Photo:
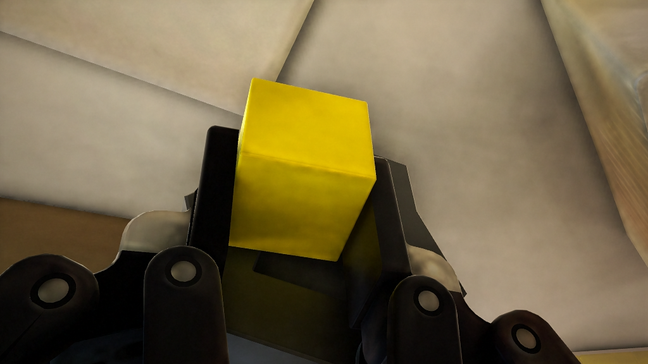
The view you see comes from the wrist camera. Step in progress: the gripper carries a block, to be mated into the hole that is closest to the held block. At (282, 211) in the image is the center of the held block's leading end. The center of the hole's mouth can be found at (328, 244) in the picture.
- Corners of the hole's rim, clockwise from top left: (283, 185), (390, 222), (380, 314), (251, 270)
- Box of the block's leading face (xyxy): [219, 162, 338, 265]
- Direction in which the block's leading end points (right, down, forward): [-0.27, 0.71, 0.65]
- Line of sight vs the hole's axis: 45°
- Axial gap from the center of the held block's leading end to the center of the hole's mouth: 4.8 mm
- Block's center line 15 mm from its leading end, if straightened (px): (297, 168)
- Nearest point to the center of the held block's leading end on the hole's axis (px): (333, 232)
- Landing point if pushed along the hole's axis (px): (278, 223)

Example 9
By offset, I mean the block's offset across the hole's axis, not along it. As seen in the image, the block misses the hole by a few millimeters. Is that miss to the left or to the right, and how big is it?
To the left, 14.5 mm

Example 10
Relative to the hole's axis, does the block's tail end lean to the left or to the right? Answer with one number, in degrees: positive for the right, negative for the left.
0

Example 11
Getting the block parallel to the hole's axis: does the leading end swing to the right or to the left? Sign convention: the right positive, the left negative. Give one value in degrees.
0

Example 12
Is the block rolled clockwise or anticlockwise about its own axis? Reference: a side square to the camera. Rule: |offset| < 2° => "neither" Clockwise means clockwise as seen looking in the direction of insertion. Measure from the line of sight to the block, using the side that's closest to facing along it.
Anticlockwise

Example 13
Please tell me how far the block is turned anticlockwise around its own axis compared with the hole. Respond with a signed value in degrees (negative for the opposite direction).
12

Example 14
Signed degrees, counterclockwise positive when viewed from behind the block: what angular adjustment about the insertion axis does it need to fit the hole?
-12

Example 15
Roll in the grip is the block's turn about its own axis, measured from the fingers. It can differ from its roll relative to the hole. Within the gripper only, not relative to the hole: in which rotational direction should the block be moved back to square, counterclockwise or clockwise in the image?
Counterclockwise

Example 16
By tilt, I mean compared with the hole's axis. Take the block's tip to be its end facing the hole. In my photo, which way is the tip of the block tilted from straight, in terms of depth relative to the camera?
Away from the camera

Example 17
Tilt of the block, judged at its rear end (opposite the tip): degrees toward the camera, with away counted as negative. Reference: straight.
2°
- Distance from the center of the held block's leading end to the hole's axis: 14.5 mm
